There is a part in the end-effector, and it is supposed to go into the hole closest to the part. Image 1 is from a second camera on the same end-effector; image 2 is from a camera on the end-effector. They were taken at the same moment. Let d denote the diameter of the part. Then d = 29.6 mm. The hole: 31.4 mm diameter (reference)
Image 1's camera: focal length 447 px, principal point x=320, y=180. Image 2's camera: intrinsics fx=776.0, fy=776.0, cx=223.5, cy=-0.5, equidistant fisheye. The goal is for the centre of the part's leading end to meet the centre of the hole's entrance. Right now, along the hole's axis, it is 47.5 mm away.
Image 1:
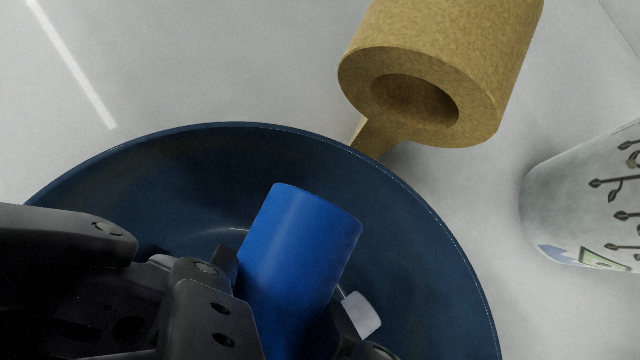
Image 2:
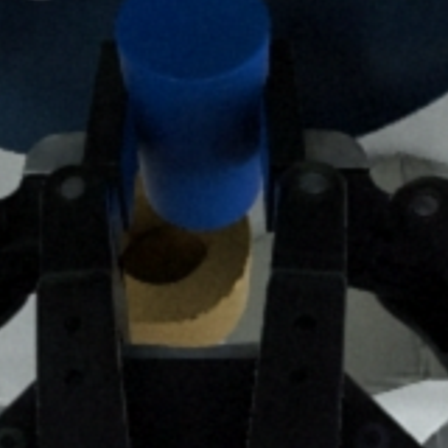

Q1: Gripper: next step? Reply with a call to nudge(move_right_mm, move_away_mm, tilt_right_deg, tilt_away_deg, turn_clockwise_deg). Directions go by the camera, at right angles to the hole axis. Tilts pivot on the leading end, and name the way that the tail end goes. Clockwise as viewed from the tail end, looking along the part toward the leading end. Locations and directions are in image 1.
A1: nudge(13.6, 6.2, 1, -4, 0)
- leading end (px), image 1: x=318, y=205
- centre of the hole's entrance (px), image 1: x=413, y=103
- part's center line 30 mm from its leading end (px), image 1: x=272, y=299
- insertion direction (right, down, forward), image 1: [0.42, -0.86, 0.28]
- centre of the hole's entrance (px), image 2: x=159, y=237
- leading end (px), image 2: x=202, y=179
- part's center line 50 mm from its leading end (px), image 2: x=194, y=54
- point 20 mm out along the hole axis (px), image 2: x=153, y=211
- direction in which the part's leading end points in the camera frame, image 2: [0.01, 0.68, 0.73]
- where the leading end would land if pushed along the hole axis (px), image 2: x=206, y=246
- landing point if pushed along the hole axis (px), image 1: x=379, y=78
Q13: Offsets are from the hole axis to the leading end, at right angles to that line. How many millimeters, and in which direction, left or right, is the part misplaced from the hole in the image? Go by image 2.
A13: 14.0 mm, right
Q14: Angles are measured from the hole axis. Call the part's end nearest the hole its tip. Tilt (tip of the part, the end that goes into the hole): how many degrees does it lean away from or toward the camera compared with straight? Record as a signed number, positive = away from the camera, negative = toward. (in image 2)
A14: -4°
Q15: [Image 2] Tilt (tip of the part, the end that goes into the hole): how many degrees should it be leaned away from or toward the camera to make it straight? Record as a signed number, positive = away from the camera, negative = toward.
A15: 4°
